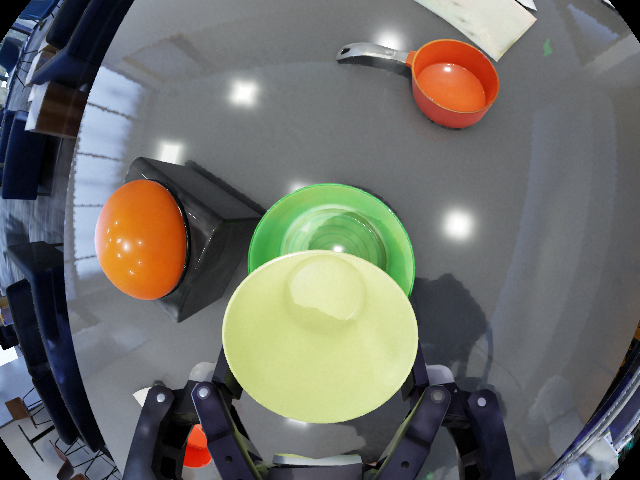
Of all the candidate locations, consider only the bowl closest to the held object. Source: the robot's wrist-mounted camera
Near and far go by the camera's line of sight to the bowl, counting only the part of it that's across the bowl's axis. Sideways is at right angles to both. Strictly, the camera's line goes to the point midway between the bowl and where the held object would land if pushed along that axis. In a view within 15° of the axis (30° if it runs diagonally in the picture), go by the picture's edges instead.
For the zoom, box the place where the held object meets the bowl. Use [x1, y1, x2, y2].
[200, 120, 500, 420]
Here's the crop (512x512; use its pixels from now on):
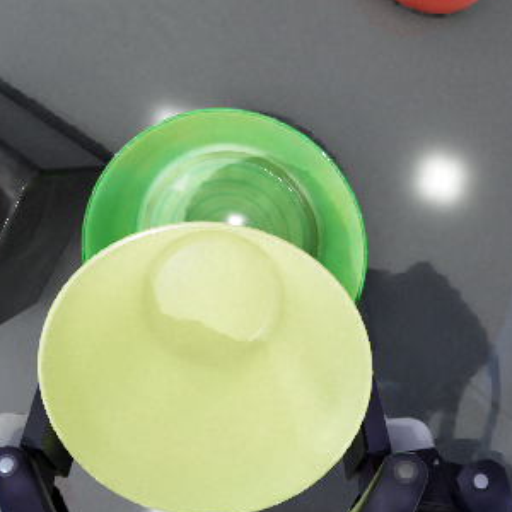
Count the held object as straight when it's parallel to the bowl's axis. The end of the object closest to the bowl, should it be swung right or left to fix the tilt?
It should be swung right.
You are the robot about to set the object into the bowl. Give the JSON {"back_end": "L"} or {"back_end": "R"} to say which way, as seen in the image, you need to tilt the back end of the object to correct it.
{"back_end": "L"}
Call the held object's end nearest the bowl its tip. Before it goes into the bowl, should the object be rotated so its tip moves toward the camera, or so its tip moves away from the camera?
It should be rotated so its tip moves toward the camera.
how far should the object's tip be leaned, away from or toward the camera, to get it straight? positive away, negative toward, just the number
-5°
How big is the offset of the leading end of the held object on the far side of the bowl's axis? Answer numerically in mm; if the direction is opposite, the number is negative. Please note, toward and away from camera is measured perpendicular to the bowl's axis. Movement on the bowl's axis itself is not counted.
+15.2
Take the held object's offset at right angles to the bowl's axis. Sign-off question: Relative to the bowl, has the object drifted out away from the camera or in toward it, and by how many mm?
Out away from the camera, 15.2 mm
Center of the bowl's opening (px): (218, 256)
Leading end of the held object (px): (212, 297)
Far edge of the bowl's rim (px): (157, 367)
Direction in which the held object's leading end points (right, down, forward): [0.04, -0.06, 1.00]
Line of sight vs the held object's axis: 16 degrees
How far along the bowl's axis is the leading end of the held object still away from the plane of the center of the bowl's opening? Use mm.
Can't tell exactly when looking along the axis: about 0 to 11 mm. A look from the side would settle it.
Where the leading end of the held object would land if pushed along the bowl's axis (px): (213, 294)
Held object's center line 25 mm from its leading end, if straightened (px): (201, 318)
